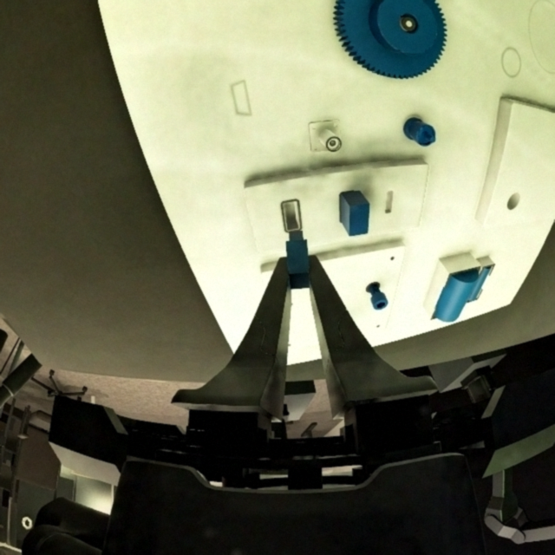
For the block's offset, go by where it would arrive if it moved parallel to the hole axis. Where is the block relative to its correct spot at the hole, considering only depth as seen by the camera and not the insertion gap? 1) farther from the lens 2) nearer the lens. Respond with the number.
2
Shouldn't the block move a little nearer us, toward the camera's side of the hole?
No
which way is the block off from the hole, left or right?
left
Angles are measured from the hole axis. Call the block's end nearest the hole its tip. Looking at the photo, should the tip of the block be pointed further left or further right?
It should be pointed further left.
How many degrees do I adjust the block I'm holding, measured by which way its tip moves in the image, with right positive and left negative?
-8°
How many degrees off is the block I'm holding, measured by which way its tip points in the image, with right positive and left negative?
8°
